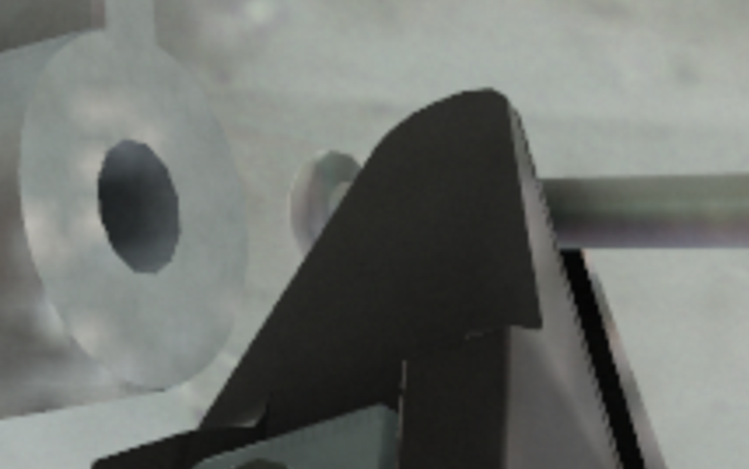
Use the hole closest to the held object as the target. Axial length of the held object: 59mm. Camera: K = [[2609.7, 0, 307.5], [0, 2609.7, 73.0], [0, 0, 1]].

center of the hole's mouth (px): [139, 206]
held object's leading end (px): [308, 211]
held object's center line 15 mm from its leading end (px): [515, 207]
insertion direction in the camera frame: [-0.82, 0.20, 0.54]
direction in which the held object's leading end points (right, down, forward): [-0.73, 0.05, 0.68]

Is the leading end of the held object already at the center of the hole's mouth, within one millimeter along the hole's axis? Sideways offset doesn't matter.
no
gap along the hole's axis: 13.8 mm
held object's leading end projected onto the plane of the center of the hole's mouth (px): [119, 251]

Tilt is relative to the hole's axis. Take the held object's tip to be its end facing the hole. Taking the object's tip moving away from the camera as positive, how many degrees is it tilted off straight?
10°

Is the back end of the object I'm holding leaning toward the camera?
Yes.

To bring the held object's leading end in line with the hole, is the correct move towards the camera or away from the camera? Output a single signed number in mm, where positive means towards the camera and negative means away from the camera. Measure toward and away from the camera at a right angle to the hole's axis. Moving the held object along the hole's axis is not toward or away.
-2.9

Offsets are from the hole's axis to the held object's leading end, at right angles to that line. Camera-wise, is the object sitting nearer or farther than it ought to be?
nearer
